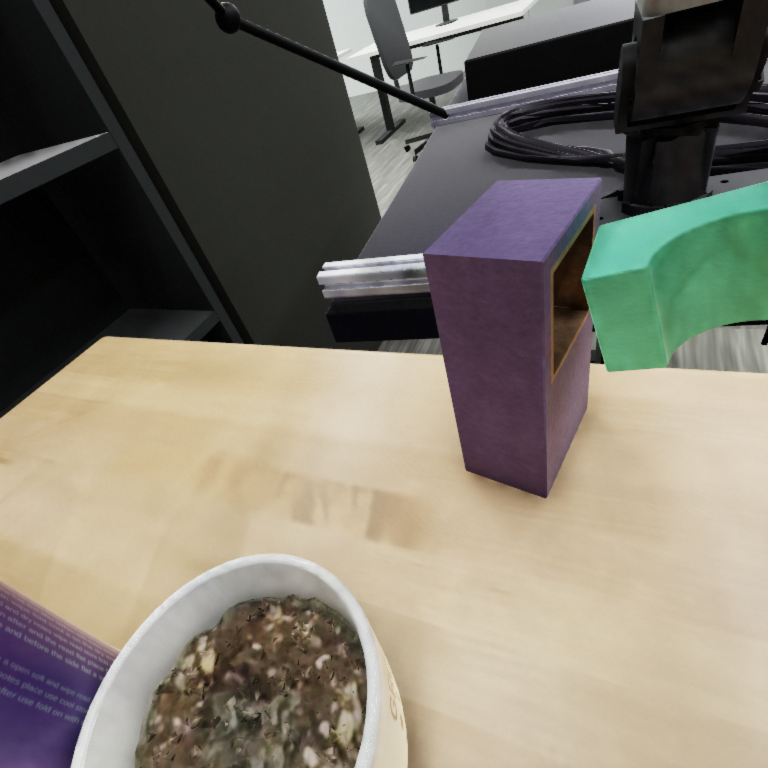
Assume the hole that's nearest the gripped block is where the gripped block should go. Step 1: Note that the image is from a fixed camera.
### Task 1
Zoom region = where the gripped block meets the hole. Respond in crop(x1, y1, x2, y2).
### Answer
crop(448, 200, 768, 520)
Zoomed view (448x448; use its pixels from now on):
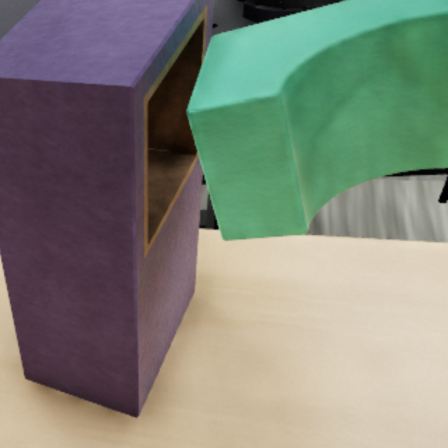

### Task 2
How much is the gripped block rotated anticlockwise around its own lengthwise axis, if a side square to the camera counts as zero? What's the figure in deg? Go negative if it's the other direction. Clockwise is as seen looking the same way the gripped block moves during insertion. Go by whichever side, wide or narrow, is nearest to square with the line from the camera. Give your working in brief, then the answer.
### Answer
Across its leading end, its midline runs from (198, 70) to (231, 196)
Square to the camera, that would run from (207, 61) to (224, 210)
So it's rolled about 30° anticlockwise
So: 30

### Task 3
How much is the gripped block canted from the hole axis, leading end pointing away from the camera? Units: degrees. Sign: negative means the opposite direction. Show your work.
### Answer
If it were straight, the gripped block would be seen about 80° from end-on
It's seen about 78° from end-on
Its rear end leans 80 - 78 = 2° nearer to the camera, so its leading end points further from the camera
So: 2

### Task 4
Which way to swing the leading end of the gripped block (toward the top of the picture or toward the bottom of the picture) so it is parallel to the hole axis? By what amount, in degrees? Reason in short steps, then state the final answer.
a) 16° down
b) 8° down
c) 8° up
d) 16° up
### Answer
Leading end at (216, 137)
30 mm back along its center line: (367, 111)
If it were straight, that would be at (364, 152)
The difference has a component of 41.7 px toward the top of the picture
At about 4.88 px/mm, that's 41.7 / 4.88 = 8.5 mm
Its rear end leans asin(8.5 / 30) = 16° that way, so its leading end points toward the bottom of the picture
So: d

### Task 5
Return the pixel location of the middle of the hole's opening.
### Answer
(175, 133)

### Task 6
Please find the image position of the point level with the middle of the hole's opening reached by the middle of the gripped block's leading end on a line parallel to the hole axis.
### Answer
(175, 132)

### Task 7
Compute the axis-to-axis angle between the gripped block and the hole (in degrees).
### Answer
17
